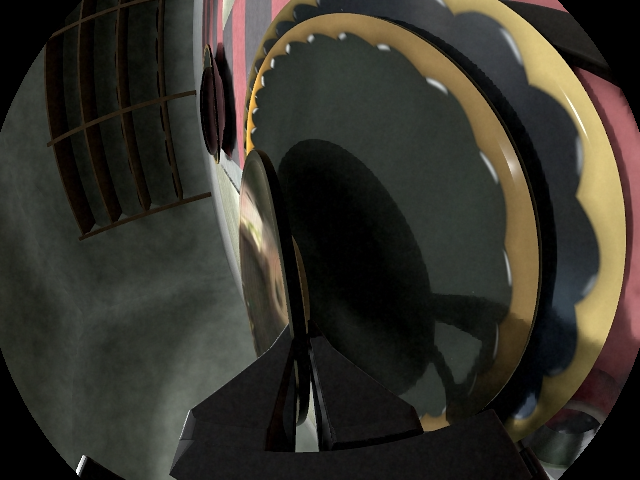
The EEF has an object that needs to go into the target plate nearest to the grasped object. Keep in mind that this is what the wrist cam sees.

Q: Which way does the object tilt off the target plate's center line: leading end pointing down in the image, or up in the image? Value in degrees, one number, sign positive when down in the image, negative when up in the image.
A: 13
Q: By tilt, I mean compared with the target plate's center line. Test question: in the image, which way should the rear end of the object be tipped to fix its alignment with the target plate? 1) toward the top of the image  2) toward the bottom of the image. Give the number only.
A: 2
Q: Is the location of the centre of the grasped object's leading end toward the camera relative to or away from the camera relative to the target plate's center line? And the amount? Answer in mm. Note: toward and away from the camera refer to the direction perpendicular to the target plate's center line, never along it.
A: away, 29.1 mm
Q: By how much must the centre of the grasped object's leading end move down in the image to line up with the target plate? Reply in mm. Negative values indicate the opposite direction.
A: -23.1
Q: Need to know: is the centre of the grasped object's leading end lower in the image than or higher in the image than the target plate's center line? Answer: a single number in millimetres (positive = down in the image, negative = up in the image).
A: 23.1
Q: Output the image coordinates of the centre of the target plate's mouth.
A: (303, 249)
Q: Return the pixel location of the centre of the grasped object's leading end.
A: (288, 286)
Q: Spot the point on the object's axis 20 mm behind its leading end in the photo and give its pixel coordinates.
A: (265, 289)
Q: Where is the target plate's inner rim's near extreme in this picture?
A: (485, 143)
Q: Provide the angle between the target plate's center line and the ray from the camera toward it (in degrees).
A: 70 degrees
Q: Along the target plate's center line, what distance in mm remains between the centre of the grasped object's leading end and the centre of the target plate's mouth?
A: 13.6 mm
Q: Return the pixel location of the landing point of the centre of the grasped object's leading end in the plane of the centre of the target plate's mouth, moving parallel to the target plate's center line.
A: (302, 280)
